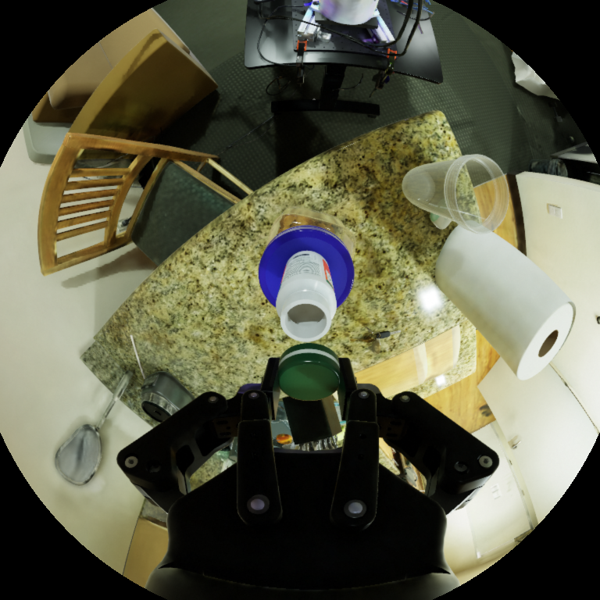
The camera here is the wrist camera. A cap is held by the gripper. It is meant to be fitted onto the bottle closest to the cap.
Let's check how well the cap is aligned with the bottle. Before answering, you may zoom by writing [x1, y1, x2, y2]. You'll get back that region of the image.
[250, 290, 380, 420]
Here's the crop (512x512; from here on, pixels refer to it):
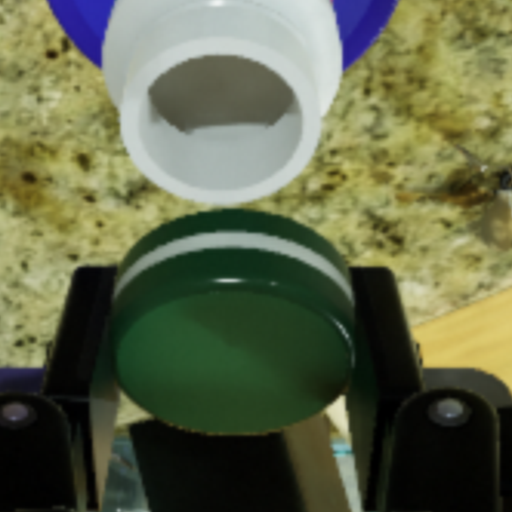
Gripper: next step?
Shift the cap 0.27 cm left and 0.95 cm toward the camera. Then slide it straight on.
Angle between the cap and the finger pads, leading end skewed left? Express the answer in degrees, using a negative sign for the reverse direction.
0
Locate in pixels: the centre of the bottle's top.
[220, 126]
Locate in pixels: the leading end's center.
[233, 297]
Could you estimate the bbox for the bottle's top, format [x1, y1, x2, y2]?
[120, 37, 321, 204]
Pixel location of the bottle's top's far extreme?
[219, 204]
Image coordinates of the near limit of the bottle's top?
[221, 36]
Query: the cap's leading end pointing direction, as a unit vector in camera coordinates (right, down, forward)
[0.05, -0.50, 0.87]
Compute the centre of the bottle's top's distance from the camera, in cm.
16.7 cm
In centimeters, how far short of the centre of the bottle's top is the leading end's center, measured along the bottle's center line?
3.56 cm
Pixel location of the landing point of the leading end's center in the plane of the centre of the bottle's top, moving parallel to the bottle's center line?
[234, 166]
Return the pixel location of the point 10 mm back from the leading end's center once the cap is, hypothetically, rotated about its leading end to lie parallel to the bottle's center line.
[233, 342]
